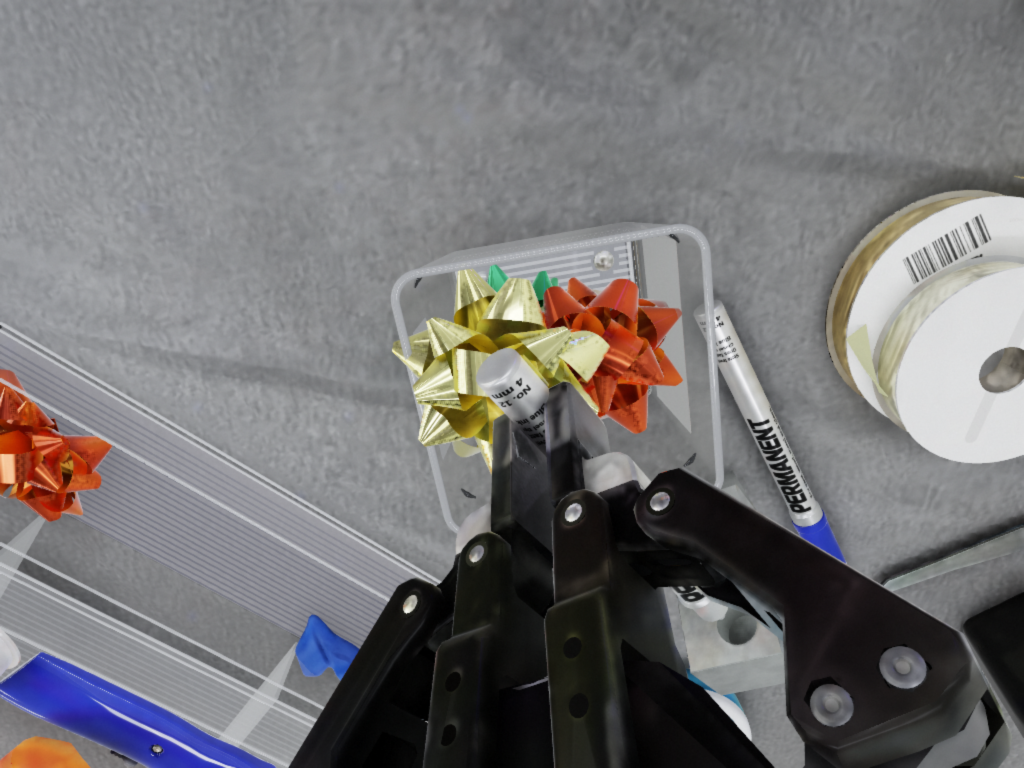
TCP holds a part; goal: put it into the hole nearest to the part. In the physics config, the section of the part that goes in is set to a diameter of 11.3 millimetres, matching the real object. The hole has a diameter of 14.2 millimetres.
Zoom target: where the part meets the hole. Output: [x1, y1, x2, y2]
[660, 560, 780, 680]
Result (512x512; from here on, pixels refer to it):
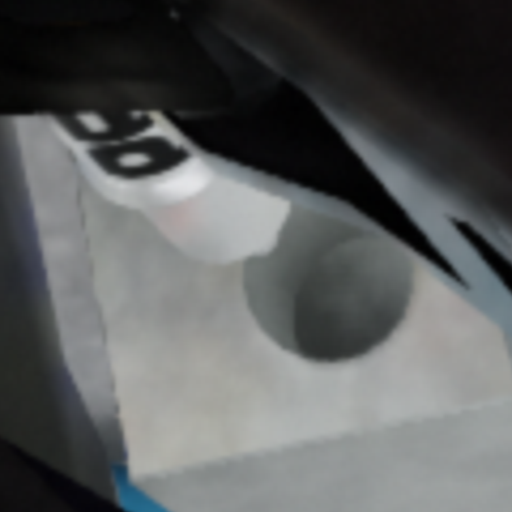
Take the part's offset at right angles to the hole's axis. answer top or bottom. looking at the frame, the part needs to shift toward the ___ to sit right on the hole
bottom
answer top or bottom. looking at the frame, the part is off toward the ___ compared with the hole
top
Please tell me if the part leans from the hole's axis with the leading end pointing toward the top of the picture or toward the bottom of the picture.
Down
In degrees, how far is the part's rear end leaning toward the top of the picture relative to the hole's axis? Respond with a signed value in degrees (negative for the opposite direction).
+7
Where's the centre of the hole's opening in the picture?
(326, 274)
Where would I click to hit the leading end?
(265, 242)
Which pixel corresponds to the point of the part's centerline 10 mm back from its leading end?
(215, 187)
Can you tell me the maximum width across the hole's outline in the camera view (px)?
175
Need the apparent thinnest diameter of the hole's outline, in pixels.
170
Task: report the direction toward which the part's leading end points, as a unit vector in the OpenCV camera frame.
[0.57, 0.63, 0.53]
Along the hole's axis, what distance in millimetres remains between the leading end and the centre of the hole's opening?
4.5 mm
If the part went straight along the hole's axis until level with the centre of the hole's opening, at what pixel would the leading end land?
(284, 260)
